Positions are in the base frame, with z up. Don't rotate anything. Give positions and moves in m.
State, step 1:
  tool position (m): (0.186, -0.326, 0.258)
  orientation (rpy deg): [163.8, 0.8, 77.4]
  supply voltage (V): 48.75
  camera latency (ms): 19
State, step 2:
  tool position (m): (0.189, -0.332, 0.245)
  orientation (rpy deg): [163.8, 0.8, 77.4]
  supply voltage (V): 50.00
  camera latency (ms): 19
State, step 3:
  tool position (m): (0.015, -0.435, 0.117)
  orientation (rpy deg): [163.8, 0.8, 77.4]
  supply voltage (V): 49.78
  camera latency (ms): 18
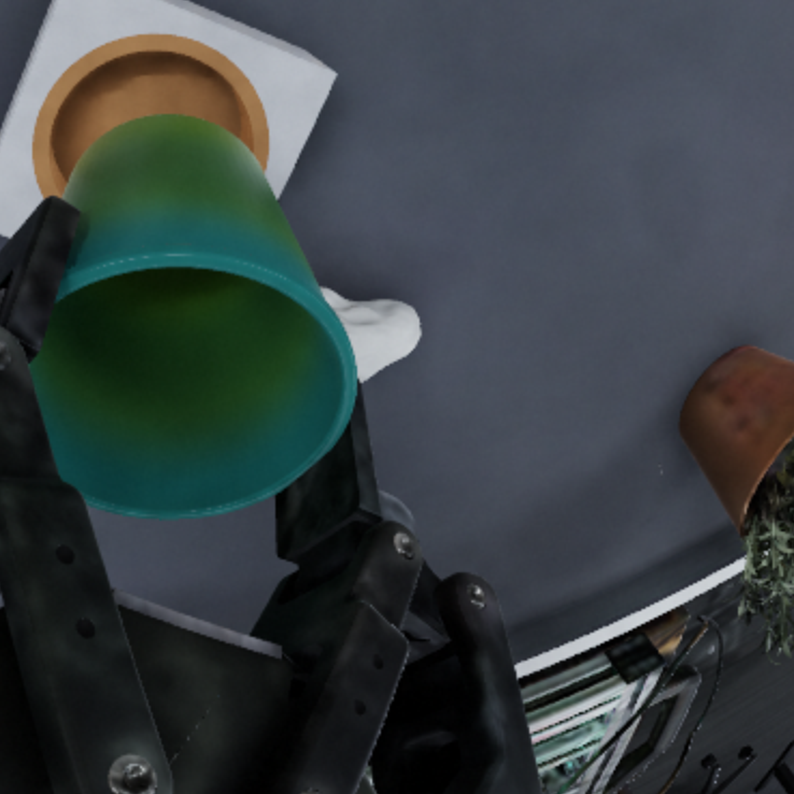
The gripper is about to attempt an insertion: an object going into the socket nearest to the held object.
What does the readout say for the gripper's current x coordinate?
0.015
